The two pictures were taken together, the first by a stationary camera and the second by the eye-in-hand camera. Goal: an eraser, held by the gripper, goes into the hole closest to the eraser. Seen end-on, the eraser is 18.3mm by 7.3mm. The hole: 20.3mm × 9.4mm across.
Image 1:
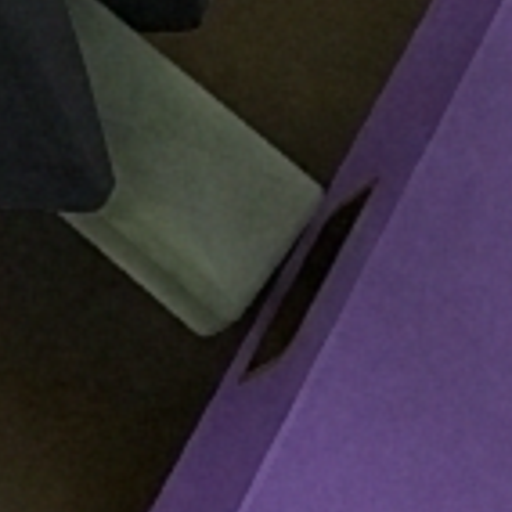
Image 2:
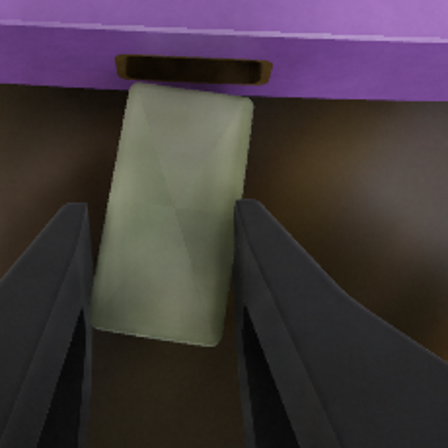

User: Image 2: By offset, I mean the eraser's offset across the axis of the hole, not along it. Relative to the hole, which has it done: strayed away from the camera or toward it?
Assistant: away
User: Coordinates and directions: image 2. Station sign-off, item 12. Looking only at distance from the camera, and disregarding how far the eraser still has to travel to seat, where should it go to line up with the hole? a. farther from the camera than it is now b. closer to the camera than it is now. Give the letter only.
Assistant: b
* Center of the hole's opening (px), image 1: (308, 279)
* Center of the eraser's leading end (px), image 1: (269, 268)
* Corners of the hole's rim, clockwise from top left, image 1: (328, 216), (376, 183), (285, 352), (240, 377)
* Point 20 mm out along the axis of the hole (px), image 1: (132, 156)
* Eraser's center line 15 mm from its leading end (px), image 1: (148, 164)
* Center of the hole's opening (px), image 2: (193, 70)
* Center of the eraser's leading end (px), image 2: (192, 95)
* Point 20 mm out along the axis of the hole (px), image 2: (187, 203)
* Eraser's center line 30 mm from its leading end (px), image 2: (160, 295)
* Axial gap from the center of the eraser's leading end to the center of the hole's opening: 3 mm
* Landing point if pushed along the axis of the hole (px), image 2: (193, 76)
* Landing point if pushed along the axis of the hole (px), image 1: (297, 287)
